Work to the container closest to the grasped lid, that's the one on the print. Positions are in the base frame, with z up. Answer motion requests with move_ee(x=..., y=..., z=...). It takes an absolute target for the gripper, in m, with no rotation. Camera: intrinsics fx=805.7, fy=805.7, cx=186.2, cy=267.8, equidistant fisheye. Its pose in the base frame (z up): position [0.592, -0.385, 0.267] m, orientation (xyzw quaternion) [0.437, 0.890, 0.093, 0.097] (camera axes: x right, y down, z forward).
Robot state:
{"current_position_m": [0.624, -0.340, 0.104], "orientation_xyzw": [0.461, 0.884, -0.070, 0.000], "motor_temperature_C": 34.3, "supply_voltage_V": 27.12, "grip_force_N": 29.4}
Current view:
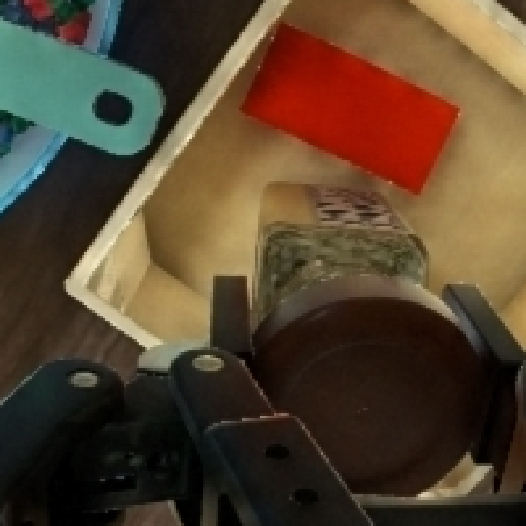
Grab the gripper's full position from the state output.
[0.624, -0.340, 0.104]
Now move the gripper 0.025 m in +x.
move_ee(x=0.649, y=-0.340, z=0.104)
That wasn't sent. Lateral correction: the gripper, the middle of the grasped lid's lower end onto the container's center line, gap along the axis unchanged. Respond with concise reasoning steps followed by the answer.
Now at [0.624, -0.340, 0.104]
Move by [0.002, 0.001, 0.000]
x: 0.624 + 0.002 = 0.626
y: -0.340 + 0.001 = -0.339
z: 0.104 + 0.000 = 0.104
Answer: move_ee(x=0.626, y=-0.339, z=0.104)
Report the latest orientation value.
[0.461, 0.884, -0.070, 0.000]
